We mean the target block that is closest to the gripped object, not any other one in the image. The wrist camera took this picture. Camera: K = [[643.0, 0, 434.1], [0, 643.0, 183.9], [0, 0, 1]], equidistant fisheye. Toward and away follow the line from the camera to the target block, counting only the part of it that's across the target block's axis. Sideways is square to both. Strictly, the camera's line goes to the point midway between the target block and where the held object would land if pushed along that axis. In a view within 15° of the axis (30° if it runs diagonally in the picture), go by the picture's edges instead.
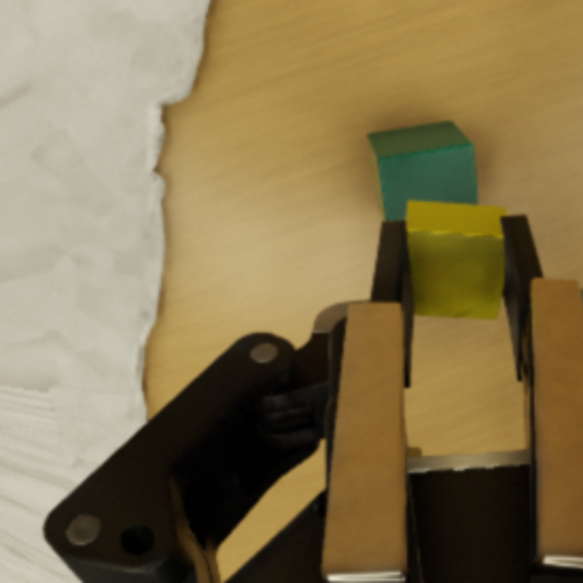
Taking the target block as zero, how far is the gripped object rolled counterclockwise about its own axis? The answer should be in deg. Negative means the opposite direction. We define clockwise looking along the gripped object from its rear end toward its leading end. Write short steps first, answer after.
Across its leading end, its midline runs from [403, 241] to [499, 247]
Matched to the target block, that would run from [404, 249] to [499, 240]
So it's rolled about 10° clockwise
Answer: -10
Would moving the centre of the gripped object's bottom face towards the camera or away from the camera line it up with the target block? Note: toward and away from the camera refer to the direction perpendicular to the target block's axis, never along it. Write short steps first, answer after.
Leading end at [451, 244], target block at [430, 193]
Gap along the axis ≈ 26.8 mm
Pushed straight on, it lands at [431, 206]
Its miss has a component of 12.0 px away from the camera
Scale that way ≈ 3.0 px/mm
Offset = 12.0 / 3.0 = 4.0 mm
Answer: Towards
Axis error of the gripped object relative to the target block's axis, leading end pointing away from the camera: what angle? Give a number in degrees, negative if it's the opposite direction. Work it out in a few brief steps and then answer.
Leading end at [451, 244]
10 mm back along its center line: [453, 266]
If it were straight, that would be at [461, 261]
The difference has a component of 1.0 px away from the camera
At about 3.38 px/mm, that's 1.0 / 3.38 = 0.3 mm
Its rear end leans asin(0.3 / 10) = 2° that way, so its leading end points towards the camera
Answer: -2
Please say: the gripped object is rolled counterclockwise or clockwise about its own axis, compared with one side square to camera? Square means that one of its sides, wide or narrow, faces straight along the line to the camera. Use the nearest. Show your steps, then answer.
Across its leading end, its midline runs from [403, 241] to [499, 247]
Square to the camera, that would run from [404, 249] to [499, 240]
So it's rolled about 11° clockwise
Answer: Clockwise
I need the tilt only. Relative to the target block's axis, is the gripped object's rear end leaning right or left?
Left
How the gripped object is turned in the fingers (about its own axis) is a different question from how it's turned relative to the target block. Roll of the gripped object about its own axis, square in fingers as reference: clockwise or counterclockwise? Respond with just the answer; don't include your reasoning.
Clockwise
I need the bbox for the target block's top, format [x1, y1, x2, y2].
[376, 142, 480, 242]
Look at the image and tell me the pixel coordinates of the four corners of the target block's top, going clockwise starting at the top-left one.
[376, 158], [474, 142], [480, 225], [388, 242]
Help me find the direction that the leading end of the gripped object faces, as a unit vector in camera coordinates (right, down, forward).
[-0.03, -0.47, 0.88]
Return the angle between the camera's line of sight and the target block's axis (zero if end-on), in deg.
24 deg
